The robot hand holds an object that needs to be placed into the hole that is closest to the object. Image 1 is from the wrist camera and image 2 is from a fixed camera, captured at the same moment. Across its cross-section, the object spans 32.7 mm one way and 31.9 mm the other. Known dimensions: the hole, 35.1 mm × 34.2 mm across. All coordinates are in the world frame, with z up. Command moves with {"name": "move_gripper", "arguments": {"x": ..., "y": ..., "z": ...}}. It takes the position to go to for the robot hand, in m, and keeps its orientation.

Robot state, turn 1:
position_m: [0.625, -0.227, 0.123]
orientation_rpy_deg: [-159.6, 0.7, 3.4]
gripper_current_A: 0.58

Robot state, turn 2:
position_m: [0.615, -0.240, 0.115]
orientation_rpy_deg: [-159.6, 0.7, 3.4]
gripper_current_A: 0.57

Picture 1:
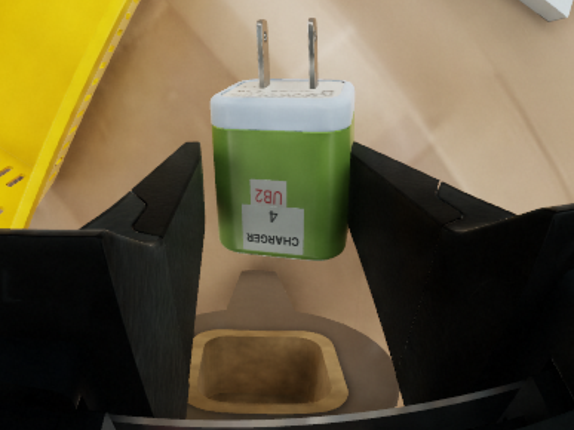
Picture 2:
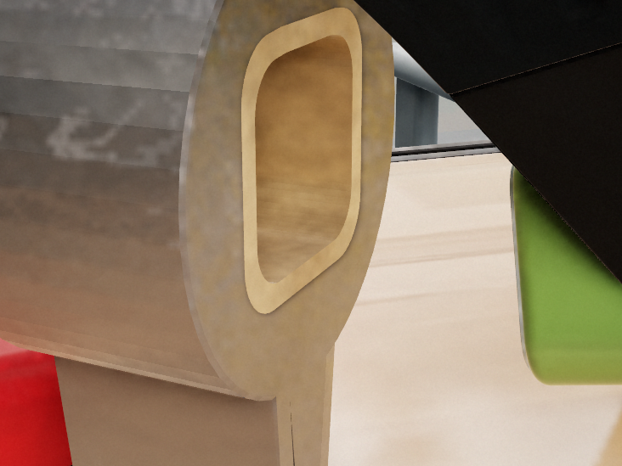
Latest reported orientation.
[-159.6, 0.7, 3.4]
